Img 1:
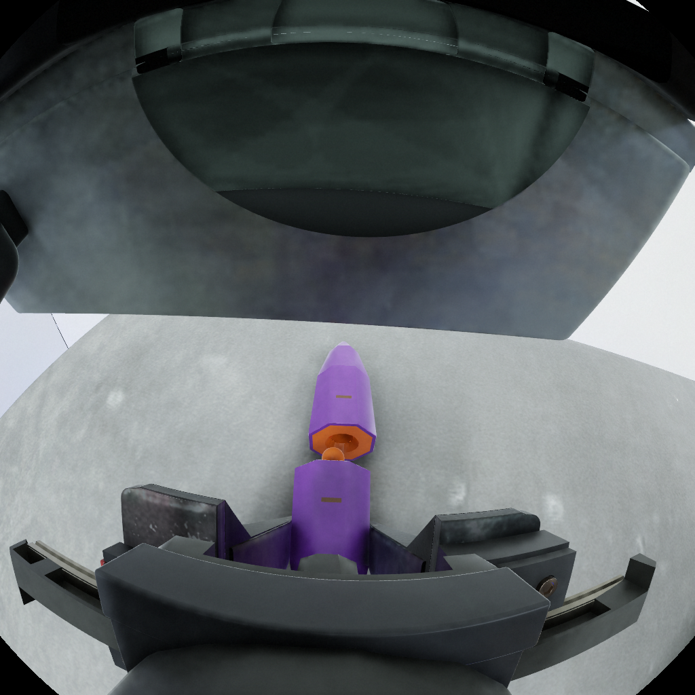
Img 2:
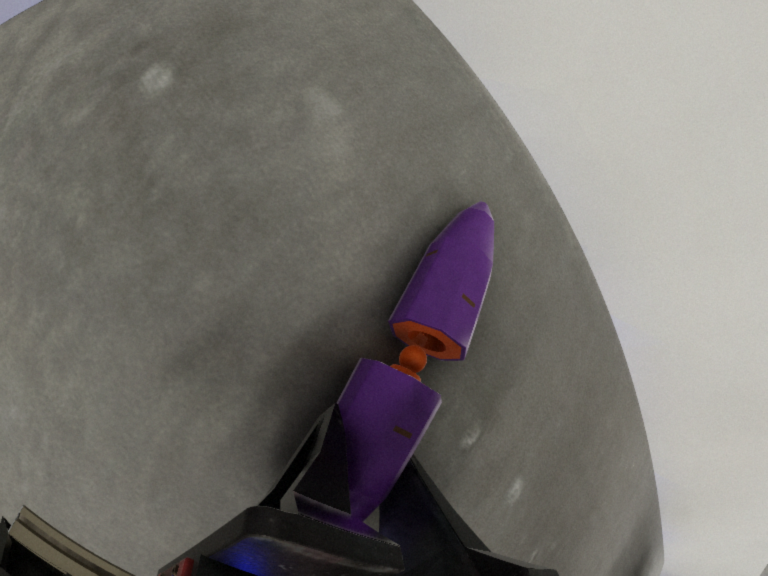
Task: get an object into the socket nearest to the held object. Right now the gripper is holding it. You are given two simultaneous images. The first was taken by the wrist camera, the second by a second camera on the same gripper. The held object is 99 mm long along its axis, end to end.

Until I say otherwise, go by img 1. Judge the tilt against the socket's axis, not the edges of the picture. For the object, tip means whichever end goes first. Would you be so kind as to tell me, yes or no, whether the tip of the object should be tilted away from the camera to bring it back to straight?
Yes
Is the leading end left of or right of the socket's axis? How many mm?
4 mm left
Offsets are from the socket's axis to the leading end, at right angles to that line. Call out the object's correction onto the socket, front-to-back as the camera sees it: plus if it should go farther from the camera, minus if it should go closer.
+3 mm
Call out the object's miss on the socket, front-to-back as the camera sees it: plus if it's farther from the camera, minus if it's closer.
-3 mm
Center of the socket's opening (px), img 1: (342, 443)
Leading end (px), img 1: (333, 448)
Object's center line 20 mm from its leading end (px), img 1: (332, 485)
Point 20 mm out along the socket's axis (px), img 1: (341, 477)
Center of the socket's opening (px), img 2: (426, 341)
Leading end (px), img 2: (419, 347)
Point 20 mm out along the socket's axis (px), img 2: (407, 384)
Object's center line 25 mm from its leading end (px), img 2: (389, 403)
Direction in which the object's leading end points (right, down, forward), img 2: [0.47, -0.81, 0.36]
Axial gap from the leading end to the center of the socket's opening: 5 mm
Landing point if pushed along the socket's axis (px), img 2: (424, 335)
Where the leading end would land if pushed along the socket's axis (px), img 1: (333, 439)
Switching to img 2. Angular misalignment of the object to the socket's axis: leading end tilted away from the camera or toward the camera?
Toward
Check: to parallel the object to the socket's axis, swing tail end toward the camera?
Yes
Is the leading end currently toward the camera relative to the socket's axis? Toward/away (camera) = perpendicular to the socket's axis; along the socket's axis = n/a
Yes
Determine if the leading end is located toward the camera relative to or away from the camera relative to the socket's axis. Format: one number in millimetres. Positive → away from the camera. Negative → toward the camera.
-5
